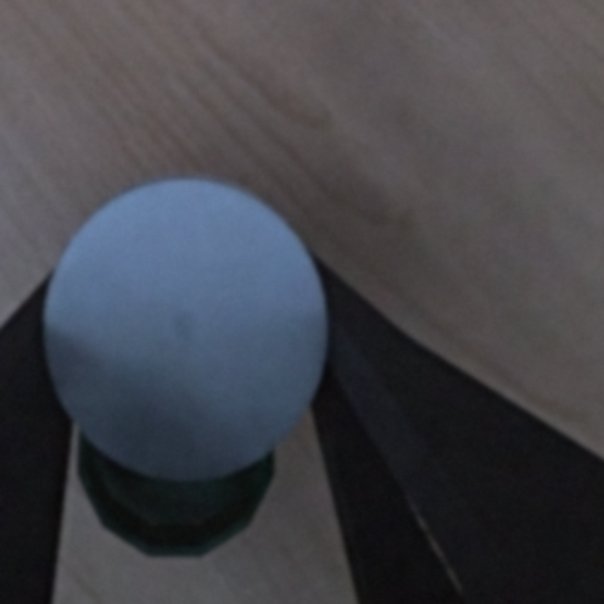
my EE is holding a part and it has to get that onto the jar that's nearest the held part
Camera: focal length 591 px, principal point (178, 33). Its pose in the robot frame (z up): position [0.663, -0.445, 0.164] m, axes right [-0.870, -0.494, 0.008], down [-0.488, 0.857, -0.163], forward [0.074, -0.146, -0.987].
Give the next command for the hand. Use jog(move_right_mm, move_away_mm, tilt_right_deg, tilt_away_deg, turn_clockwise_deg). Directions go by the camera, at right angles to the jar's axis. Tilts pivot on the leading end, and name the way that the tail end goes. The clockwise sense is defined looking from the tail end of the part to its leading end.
jog(-2.1, 26.9, 0, 0, 0)

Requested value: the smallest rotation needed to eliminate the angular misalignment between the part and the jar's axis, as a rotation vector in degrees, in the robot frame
[0, 0, 0]

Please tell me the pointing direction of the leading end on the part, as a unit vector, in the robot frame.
[-0.01, 0.00, -1.00]

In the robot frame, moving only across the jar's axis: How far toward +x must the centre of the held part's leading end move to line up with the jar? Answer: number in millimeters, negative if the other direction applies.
-12.1

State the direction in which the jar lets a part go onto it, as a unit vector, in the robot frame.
[0.00, 0.00, -1.00]

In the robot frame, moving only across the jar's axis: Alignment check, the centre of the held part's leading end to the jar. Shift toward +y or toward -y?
+y

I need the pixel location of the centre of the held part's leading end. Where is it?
(185, 306)

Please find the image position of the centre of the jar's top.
(175, 446)

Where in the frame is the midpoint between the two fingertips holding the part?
(184, 283)

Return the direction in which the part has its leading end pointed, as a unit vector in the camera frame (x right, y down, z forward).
[0.00, 0.16, 0.99]

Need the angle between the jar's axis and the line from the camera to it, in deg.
25.6°

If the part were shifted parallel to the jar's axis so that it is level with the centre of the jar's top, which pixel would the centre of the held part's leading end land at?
(183, 282)

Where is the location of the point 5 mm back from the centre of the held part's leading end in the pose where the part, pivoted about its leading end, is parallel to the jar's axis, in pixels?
(185, 315)

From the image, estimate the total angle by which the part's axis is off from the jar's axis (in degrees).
0.4°
